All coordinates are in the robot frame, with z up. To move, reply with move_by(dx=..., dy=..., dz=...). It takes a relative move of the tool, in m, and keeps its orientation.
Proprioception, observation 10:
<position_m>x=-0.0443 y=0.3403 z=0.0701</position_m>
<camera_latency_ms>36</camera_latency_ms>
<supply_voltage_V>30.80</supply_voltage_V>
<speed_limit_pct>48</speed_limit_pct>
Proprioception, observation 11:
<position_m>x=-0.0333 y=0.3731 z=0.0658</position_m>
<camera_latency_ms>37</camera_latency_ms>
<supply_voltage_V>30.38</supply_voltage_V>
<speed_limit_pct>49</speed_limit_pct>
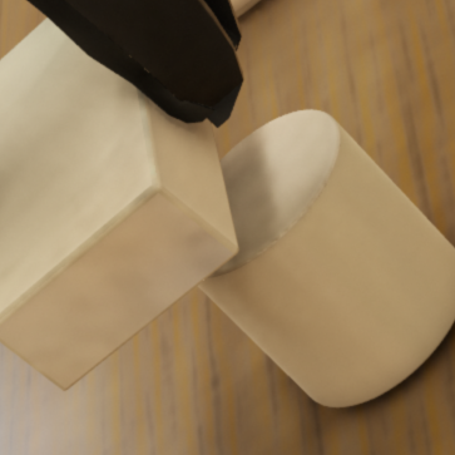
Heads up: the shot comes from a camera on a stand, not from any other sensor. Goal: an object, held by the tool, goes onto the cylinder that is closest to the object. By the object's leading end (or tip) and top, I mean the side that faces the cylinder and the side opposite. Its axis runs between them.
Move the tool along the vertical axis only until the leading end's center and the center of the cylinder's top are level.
move_by(dx=0.0000, dy=0.0000, dz=-0.0142)
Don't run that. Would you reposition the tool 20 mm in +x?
move_by(dx=0.0200, dy=0.0000, dz=0.0000)
